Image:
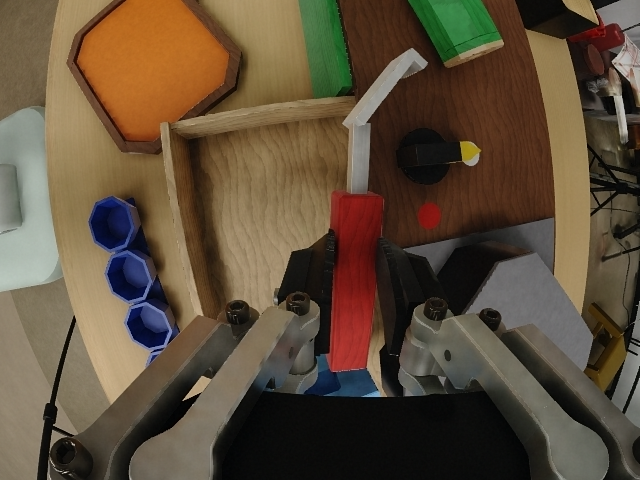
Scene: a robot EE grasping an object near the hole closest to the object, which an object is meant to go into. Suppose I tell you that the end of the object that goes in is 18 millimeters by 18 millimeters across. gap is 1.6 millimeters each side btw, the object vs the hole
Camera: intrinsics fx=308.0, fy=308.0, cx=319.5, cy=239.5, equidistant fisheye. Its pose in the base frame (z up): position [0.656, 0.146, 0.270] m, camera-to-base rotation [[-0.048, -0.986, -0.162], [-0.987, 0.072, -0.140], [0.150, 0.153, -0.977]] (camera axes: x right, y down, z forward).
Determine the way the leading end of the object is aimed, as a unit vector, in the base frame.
[-0.99, 0.06, -0.12]
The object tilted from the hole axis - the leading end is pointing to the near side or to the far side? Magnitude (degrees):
Far side, 8°
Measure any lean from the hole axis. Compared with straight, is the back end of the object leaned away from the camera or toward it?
Toward the camera
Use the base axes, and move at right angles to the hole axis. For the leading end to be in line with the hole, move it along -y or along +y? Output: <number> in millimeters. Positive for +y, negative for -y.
16.3
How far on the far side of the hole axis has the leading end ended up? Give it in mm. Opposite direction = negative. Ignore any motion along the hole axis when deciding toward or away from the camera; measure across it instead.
-4.6
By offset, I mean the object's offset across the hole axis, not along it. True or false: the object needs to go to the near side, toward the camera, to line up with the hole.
False
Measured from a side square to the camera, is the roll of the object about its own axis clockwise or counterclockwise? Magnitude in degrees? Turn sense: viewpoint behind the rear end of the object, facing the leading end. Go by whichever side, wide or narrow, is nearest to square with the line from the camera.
Counterclockwise, 16°
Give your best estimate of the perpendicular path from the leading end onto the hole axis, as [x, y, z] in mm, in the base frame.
[-4.3, 16.3, -4.3]
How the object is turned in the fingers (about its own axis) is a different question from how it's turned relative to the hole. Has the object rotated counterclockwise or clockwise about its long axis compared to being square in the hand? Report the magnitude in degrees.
Counterclockwise, 12°
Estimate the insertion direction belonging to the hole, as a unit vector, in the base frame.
[-0.97, -0.26, 0.00]
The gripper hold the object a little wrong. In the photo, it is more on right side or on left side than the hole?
Right side
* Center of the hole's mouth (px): (318, 384)
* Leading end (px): (345, 360)
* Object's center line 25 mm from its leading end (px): (348, 318)
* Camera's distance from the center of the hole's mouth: 16.7 cm
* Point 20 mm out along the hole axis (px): (306, 354)
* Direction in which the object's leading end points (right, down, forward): [-0.03, 0.96, 0.27]
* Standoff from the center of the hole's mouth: 11.4 mm
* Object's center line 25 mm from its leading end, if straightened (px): (330, 318)
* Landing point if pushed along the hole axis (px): (350, 377)
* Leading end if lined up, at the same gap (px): (311, 367)
